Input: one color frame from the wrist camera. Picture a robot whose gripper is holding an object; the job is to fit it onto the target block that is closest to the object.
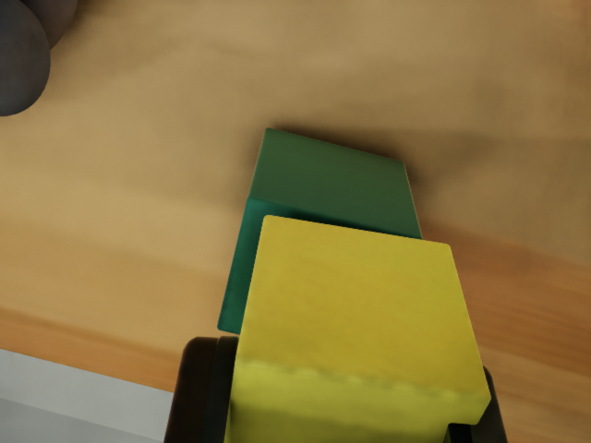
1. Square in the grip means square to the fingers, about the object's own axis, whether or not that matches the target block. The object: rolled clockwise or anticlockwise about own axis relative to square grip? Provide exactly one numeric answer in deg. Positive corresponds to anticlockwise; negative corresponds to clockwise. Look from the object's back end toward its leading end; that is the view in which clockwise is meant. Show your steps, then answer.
Across its leading end, its midline runs from (254,283) to (424,310)
Square in the fingers, that would run from (253,290) to (426,303)
So it's rolled about 6° clockwise
So: -6
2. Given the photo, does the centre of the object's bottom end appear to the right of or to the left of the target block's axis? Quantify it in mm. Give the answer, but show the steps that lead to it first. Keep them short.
Leading end at (339,296), target block at (313,289)
Gap along the axis ≈ 2.3 mm
Pushed straight on, it lands at (339,287)
Its miss has a component of 26.3 px to the right
Scale that way ≈ 5.85 px/mm
Offset = 26.3 / 5.85 = 4.5 mm
So: right, 4.5 mm
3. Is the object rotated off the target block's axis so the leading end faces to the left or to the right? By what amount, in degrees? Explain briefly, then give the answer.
Leading end at (339,296)
20 mm back along its center line: (339,394)
If it were straight, that would be at (341,390)
The difference has a component of 1.6 px to the left
At about 7.3 px/mm, that's 1.6 / 7.3 = 0.2 mm
Its back end leans asin(0.2 / 20) = 1° that way, so its leading end points to the right
So: right, 1°
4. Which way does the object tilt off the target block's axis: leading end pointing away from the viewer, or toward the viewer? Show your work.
Leading end at (339,296)
20 mm back along its center line: (339,394)
If it were straight, that would be at (341,390)
The difference has a component of 3.4 px away from the viewer
At about 4.97 px/mm, that's 3.4 / 4.97 = 0.7 mm
Its back end leans asin(0.7 / 20) = 2° that way, so its leading end points toward the viewer
So: toward
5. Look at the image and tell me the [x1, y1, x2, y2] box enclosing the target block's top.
[214, 196, 426, 365]
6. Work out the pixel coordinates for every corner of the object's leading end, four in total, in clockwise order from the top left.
(264,212), (450,242), (402,367), (245,342)
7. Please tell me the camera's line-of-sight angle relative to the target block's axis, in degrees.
39°
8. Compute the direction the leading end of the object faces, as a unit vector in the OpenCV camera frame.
[0.06, -0.56, 0.83]
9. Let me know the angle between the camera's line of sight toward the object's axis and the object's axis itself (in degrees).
42°
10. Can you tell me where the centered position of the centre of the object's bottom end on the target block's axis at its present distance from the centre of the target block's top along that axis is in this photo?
(313,298)
